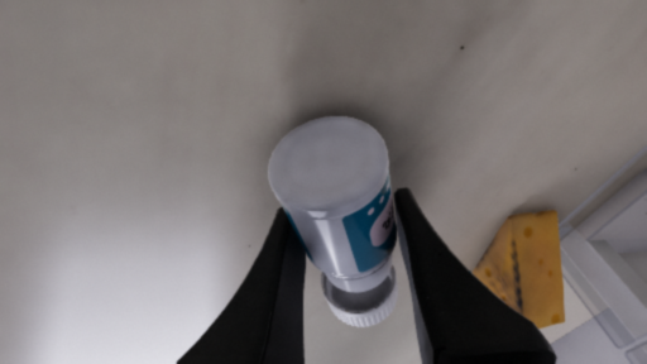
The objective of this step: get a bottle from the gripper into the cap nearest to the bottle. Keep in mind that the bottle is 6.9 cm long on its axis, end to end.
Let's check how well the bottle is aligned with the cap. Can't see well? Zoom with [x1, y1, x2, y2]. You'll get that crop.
[270, 84, 550, 364]
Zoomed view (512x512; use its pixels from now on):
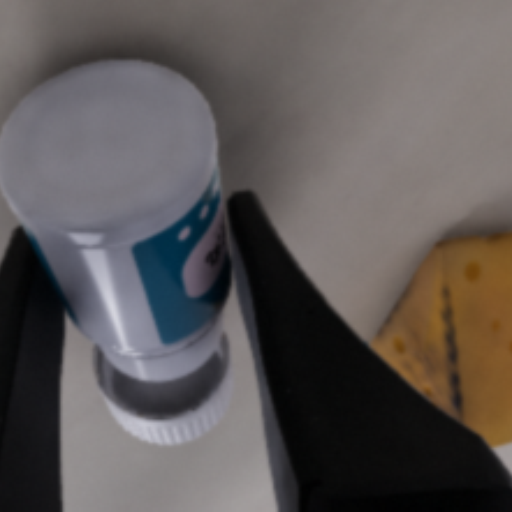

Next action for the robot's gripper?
Shift the bottle 2.2 mm left. Then guide it straight in.

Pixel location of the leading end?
[158, 319]

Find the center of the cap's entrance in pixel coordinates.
[159, 352]

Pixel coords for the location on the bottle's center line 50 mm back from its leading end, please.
[119, 196]

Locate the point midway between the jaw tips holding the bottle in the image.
[136, 236]

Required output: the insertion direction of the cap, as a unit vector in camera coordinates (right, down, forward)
[0.21, 0.62, 0.75]

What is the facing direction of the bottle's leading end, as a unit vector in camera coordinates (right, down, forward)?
[0.21, 0.61, 0.76]

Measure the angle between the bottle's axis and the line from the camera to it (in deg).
28°

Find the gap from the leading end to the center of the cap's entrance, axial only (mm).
17.0 mm

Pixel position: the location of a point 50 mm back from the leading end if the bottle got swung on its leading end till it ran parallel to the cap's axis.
[121, 192]

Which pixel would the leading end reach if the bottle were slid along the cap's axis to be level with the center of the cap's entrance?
[168, 350]
